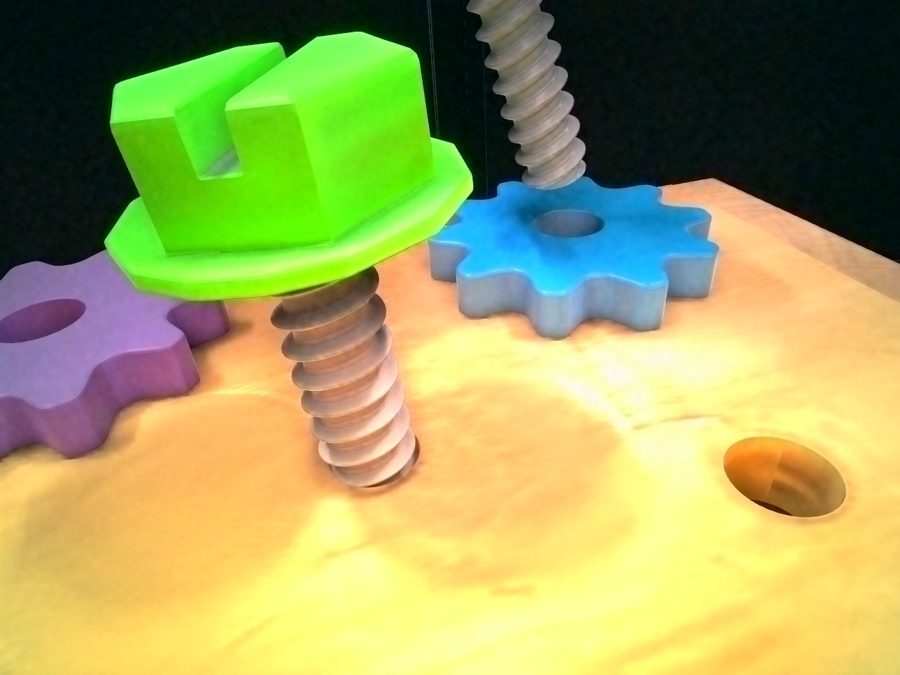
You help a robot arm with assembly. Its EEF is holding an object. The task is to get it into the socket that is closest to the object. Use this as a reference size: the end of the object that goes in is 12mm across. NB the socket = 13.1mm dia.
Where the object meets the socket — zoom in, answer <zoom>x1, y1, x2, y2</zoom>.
<zoom>460, 0, 850, 390</zoom>
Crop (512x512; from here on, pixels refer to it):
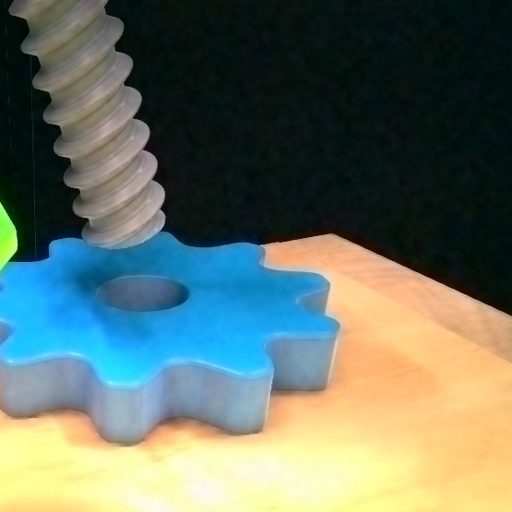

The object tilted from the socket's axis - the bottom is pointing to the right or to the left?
right

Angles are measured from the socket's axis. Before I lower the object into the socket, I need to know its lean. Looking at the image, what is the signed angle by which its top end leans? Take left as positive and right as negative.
16°

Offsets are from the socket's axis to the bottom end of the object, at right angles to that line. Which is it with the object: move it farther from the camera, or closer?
Move it farther from the camera, 7.4 mm.

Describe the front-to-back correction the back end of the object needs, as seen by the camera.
Leaning away from the camera

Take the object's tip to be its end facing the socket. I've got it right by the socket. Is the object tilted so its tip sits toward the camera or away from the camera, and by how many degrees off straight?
Tip away from the camera, 8°
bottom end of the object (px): [124, 233]
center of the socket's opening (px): [142, 292]
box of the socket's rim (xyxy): [96, 274, 188, 310]
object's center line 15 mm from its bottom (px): [92, 121]
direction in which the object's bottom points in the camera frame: [0.35, 0.73, 0.58]

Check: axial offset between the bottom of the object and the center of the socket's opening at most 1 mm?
no
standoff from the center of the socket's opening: 11.3 mm
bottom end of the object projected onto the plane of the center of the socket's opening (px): [121, 313]
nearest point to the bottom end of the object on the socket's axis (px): [145, 214]
